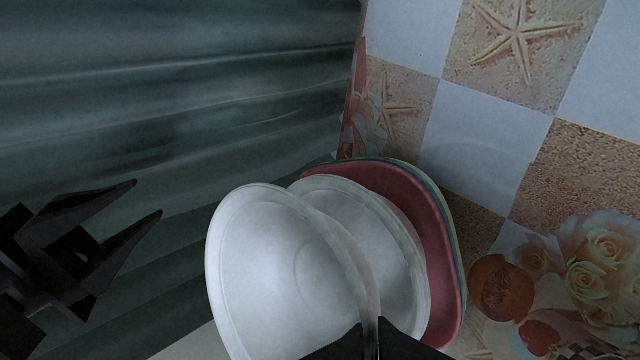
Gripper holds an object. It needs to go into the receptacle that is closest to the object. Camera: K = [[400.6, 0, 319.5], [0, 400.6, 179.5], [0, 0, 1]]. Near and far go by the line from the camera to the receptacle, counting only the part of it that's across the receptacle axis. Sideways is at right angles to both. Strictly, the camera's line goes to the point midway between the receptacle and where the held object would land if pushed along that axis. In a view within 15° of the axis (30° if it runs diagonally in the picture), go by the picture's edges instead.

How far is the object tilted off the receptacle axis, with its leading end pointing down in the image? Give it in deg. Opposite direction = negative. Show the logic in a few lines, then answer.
Leading end at (325, 281)
30 mm back along its center line: (290, 299)
If it were straight, that would be at (290, 306)
The difference has a component of 5.9 px up in the image
At about 1.79 px/mm, that's 5.9 / 1.79 = 3.3 mm
Its rear end leans asin(3.3 / 30) = 6° that way, so its leading end points down in the image
So: +6
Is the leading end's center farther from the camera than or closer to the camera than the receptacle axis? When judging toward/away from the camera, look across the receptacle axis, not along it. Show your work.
Leading end at (325, 281), receptacle at (335, 271)
Gap along the axis ≈ 25.1 mm
Pushed straight in, it lands at (351, 264)
Its miss has a component of 17.1 px closer to the camera
Scale that way ≈ 0.92 px/mm
Offset = 17.1 / 0.92 = 18.6 mm
So: Closer
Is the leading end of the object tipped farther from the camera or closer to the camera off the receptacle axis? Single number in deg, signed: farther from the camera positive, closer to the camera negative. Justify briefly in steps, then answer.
Leading end at (325, 281)
30 mm back along its center line: (290, 299)
If it were straight, that would be at (290, 306)
The difference has a component of 2.6 px closer to the camera
At about 0.9 px/mm, that's 2.6 / 0.9 = 2.9 mm
Its rear end leans asin(2.9 / 30) = 6° that way, so its leading end points farther from the camera
So: +6
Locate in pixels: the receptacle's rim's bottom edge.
(389, 353)
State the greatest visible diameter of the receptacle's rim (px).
188 px
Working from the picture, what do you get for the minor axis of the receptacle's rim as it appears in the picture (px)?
115 px
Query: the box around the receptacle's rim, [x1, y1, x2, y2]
[275, 184, 415, 355]
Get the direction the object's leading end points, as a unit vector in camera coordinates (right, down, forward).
[0.69, -0.15, 0.71]
